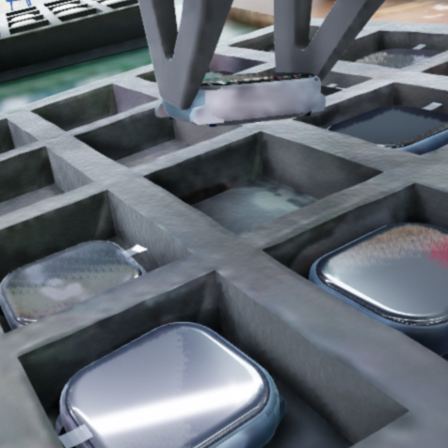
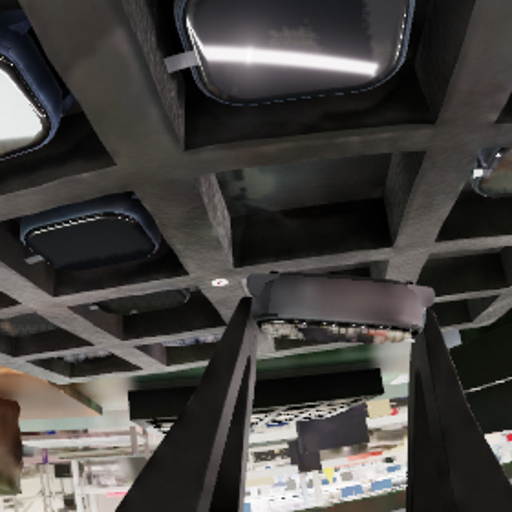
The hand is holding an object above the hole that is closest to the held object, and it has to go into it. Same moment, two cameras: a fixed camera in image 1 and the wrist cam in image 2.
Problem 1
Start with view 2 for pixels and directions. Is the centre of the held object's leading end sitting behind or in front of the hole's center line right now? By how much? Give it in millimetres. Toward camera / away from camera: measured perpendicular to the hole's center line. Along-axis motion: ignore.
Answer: 0.1 mm behind

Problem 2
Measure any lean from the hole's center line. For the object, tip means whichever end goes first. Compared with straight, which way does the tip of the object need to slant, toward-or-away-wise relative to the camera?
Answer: Away from the camera

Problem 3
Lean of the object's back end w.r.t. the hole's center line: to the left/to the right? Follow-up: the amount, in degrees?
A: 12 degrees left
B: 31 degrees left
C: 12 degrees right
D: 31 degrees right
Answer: A

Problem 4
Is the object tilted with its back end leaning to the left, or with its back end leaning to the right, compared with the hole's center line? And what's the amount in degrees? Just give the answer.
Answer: 12 degrees left

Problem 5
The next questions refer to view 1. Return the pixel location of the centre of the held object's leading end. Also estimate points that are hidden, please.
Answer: x=237, y=119

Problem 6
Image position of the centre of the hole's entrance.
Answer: x=251, y=174

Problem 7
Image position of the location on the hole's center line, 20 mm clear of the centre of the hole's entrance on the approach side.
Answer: x=248, y=122

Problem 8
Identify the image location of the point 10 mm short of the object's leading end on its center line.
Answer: x=237, y=89

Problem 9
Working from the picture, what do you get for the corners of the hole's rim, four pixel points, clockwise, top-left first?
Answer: x=140, y=176, x=261, y=131, x=387, y=172, x=237, y=236

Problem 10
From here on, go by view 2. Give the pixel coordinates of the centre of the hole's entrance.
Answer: x=312, y=217

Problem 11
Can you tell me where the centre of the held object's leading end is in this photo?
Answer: x=338, y=284

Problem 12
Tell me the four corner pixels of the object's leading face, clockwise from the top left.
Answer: x=265, y=264, x=420, y=277, x=393, y=300, x=271, y=291

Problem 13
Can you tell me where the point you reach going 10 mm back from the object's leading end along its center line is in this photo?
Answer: x=336, y=320

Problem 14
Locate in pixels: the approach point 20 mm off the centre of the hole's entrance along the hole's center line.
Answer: x=321, y=279

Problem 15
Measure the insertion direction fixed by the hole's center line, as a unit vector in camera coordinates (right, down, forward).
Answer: [-0.16, -0.95, 0.27]

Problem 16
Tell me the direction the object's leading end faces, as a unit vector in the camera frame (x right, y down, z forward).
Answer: [0.05, -0.99, 0.16]

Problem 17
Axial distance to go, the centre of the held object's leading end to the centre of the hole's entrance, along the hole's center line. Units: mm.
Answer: 22.4 mm

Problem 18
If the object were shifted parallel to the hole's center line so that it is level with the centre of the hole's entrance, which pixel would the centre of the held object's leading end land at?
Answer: x=326, y=215

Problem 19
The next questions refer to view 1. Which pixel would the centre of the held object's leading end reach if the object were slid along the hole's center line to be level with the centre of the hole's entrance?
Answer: x=241, y=178
